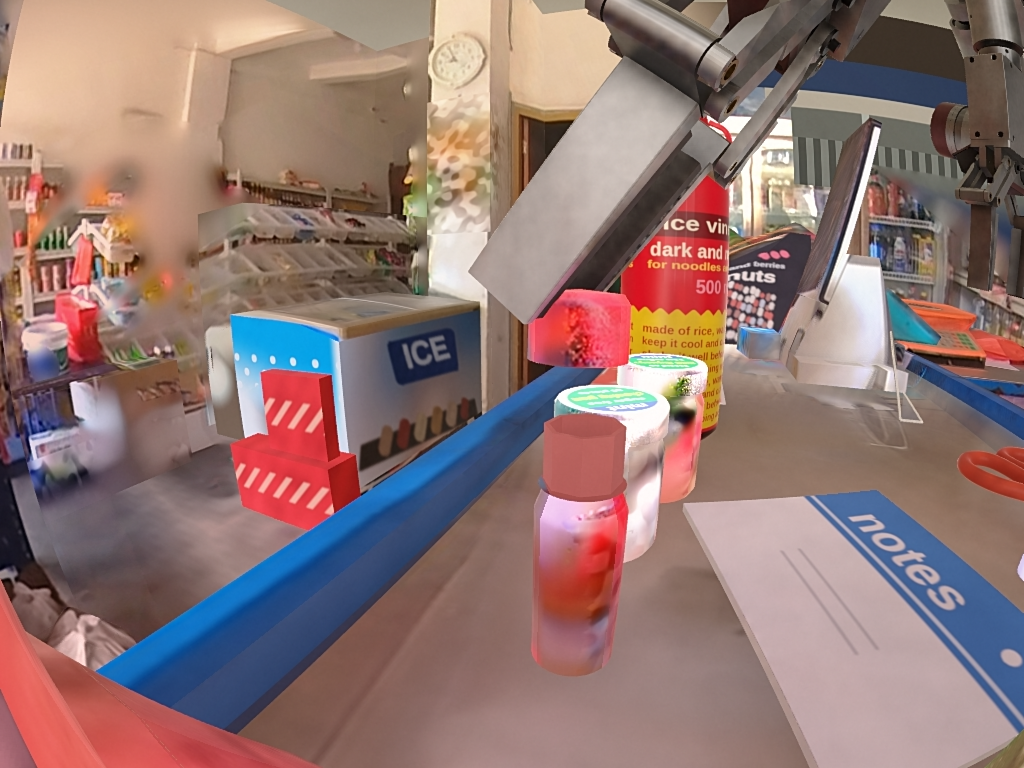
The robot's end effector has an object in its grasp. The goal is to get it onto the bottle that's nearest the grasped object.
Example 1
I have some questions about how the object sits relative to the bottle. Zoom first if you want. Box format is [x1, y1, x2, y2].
[470, 280, 700, 510]
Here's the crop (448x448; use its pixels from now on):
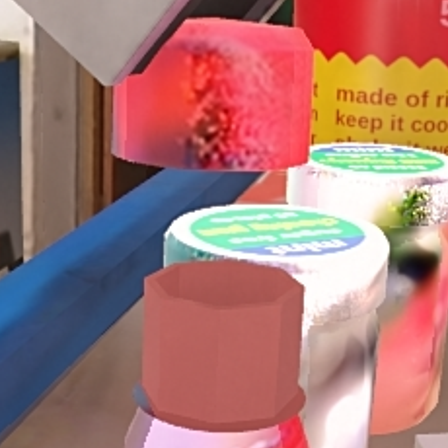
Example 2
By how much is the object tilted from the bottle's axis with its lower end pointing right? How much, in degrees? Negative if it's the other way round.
-1
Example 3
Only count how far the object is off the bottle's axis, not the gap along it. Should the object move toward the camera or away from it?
toward
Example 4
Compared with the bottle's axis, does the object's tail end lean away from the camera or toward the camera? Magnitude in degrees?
Away, 4°
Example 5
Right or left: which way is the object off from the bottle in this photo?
It's off to the left.
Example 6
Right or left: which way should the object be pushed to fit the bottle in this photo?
It should be pushed to the right.
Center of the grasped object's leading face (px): (210, 157)
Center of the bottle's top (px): (224, 282)
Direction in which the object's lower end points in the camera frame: [-0.02, 0.98, 0.18]
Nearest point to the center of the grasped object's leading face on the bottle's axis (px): (228, 163)
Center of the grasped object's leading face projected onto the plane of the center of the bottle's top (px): (207, 273)
